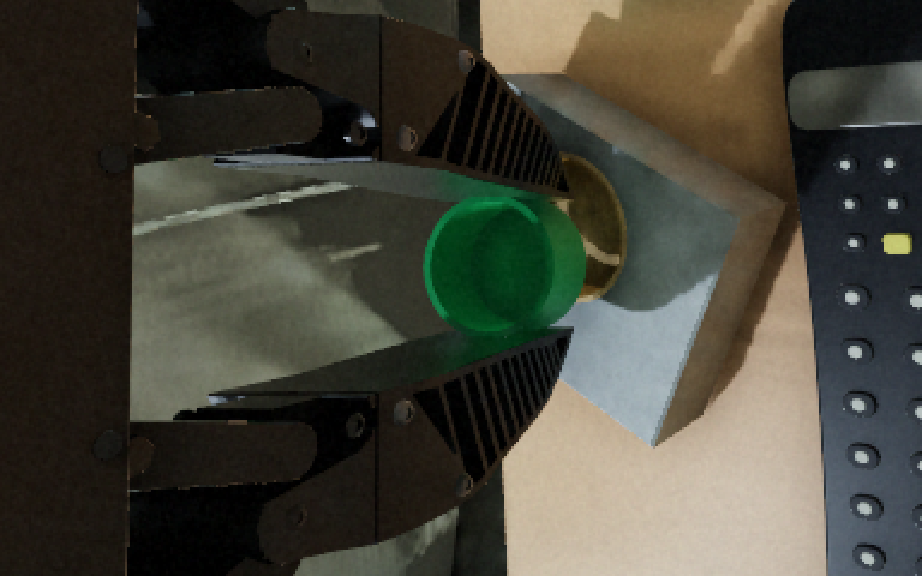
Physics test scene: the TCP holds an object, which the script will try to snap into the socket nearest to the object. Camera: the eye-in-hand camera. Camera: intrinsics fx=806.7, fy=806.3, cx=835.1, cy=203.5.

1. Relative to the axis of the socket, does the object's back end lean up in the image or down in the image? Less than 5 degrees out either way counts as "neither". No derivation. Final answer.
Up

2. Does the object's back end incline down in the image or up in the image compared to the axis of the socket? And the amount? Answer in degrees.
Up, 7.5 degrees

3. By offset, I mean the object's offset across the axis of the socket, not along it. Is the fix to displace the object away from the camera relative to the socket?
No

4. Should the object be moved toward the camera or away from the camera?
toward the camera

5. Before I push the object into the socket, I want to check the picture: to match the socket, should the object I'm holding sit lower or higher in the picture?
higher

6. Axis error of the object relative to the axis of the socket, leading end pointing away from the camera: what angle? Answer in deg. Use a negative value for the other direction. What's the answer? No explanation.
17.2
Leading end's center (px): x=528, y=264
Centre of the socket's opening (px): x=566, y=228
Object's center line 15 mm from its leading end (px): x=487, y=266
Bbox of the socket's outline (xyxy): [514, 157, 622, 296]
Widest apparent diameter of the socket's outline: 142 px
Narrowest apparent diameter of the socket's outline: 105 px
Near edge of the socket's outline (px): x=619, y=213
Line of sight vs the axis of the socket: 45.3 degrees
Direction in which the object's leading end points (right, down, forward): [0.19, 0.04, 0.98]
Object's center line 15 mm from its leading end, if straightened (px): x=473, y=279
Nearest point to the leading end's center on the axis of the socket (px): x=547, y=233
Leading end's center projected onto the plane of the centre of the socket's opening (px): x=546, y=258
